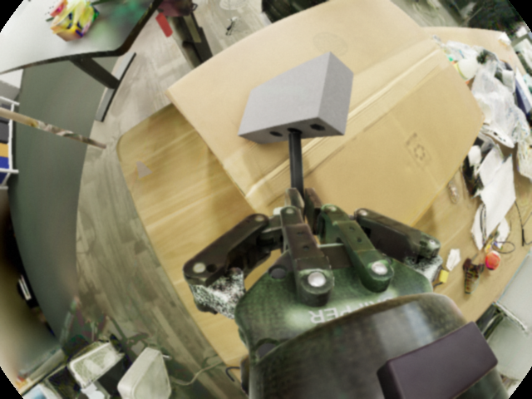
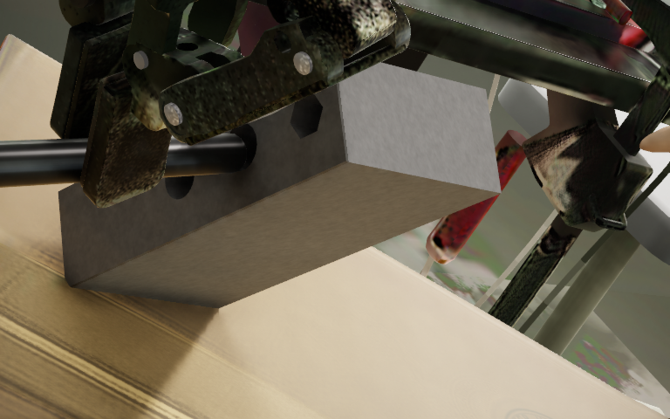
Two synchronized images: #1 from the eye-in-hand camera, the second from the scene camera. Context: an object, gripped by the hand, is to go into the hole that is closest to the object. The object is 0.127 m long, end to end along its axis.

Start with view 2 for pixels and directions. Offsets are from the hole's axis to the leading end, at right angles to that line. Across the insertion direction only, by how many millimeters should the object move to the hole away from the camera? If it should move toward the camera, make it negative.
-0.9 mm
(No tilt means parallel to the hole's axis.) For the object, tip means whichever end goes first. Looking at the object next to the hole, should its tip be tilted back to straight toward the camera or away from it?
Its tip should be tilted back toward the camera.
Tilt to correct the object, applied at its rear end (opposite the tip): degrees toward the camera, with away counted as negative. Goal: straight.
-15°
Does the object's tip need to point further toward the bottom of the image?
Yes
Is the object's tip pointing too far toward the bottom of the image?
No
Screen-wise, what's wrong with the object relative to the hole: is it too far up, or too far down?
It's too far down on the screen.
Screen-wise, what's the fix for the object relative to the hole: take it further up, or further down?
Take it further up on the screen.
